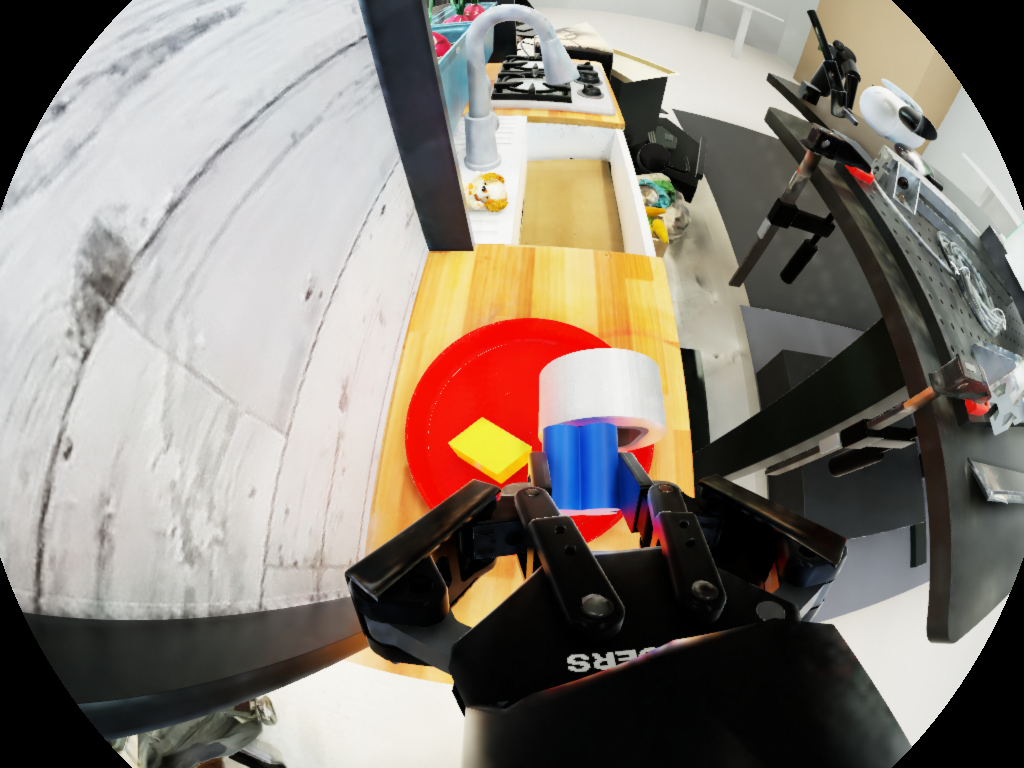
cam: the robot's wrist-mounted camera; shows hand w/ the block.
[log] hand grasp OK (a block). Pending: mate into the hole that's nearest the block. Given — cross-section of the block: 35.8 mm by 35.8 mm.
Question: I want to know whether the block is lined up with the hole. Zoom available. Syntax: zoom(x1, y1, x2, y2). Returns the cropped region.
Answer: zoom(490, 330, 690, 530)
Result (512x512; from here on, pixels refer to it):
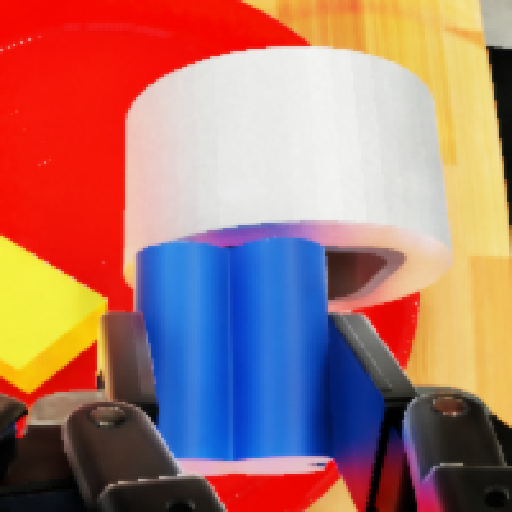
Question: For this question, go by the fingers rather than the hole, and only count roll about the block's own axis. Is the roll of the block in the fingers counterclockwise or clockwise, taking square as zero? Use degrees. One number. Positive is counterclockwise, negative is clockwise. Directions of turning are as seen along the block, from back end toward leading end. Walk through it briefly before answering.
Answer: Across its leading end, its midline runs from (140,271) to (322,264)
Square in the fingers, that would run from (139,266) to (319,269)
So it's rolled about 11° counterclockwise
Answer: +11
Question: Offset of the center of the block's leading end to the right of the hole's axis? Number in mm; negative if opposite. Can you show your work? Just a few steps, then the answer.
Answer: Leading end at (231,268), hole at (288,278)
Gap along the axis ≈ 4.8 mm
Pushed straight in, it lands at (230,244)
Its miss has a component of 56.9 px left
Scale that way ≈ 4.76 px/mm
Offset = 56.9 / 4.76 = 12.0 mm
Answer: -12.0
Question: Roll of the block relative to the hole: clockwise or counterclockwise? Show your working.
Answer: Across its leading end, its midline runs from (140,271) to (322,264)
Matched to the hole, that would run from (139,266) to (319,269)
So it's rolled about 11° counterclockwise
Answer: Counterclockwise
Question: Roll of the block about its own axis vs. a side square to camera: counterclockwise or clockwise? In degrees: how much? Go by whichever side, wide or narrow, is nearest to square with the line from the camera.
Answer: Counterclockwise, 1 degree
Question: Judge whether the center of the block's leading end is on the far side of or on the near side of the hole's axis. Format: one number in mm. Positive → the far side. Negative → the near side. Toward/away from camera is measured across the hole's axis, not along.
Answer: -25.6
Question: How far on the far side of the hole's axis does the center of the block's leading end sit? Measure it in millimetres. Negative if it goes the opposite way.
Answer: -25.6
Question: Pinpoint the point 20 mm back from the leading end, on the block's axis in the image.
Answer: (232,368)
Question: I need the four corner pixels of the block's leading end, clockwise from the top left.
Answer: (128,242), (328,234), (317,288), (150,295)
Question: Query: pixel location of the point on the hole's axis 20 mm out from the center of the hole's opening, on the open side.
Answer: (291,366)
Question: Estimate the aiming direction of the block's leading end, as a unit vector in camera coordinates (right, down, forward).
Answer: [0.04, -0.91, 0.42]
